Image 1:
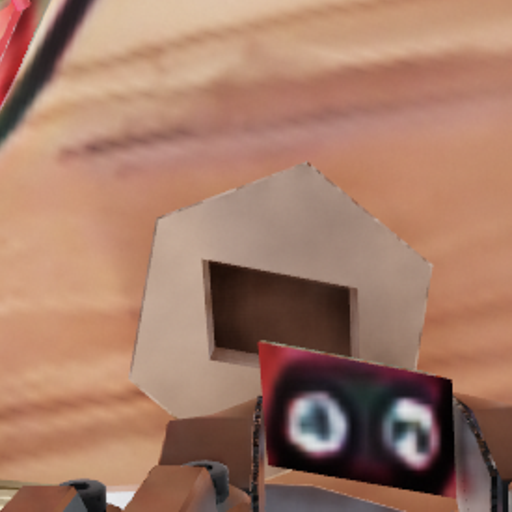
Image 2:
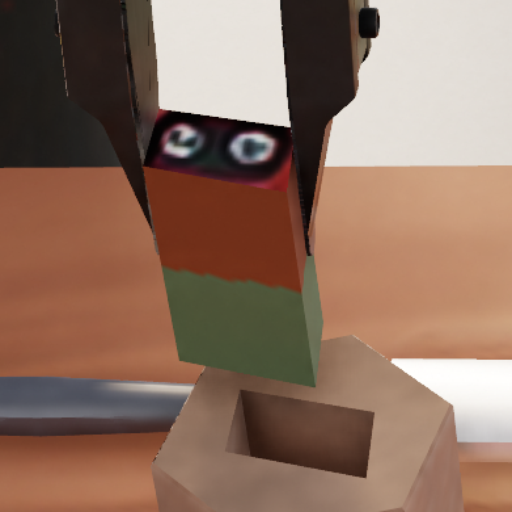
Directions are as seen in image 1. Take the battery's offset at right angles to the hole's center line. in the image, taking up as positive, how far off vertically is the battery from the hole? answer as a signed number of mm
-12.6 mm
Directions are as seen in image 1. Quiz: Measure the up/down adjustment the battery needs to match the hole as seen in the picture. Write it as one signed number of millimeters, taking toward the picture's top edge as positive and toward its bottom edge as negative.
+12.6 mm
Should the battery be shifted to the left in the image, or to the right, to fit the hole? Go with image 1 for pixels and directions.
It should be shifted to the left.
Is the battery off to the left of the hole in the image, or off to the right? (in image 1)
It's off to the right.
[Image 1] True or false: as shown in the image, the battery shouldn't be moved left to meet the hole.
False
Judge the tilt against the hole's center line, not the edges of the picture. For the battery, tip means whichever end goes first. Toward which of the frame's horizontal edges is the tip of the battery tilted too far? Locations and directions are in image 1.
Toward the bottom edge
